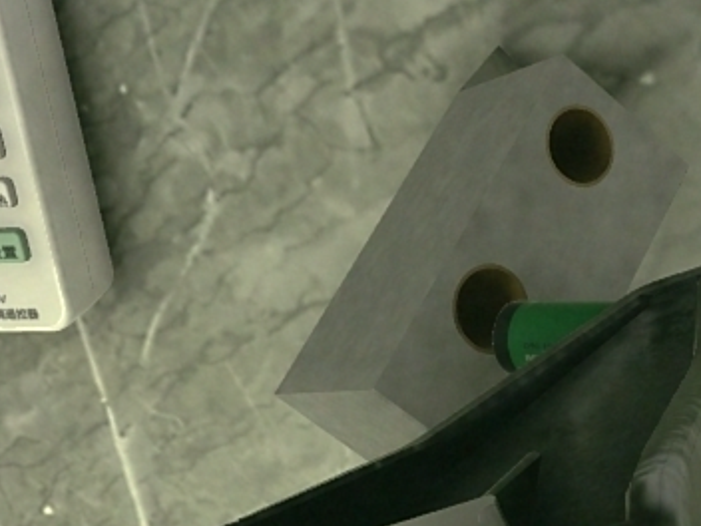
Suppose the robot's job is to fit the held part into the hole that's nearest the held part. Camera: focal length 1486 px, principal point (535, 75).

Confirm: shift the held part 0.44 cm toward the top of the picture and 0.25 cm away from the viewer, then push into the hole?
Not yet. Swing the held part's back end 5° toward the top of the picture and 17° toward the viewer, pivoting on its leading end. Then make that move, and push it straight in.

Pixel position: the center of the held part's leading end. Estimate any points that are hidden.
(513, 338)

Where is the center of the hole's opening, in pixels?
(491, 308)

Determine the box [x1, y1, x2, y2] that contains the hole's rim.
[456, 267, 525, 349]

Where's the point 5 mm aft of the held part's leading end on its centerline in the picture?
(541, 338)

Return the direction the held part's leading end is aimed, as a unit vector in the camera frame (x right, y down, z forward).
[-0.77, 0.09, 0.63]

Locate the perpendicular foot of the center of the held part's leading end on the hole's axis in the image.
(525, 304)

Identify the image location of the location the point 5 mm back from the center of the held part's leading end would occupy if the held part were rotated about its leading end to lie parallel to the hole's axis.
(532, 336)

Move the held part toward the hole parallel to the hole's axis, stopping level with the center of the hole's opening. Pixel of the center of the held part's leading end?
(479, 341)
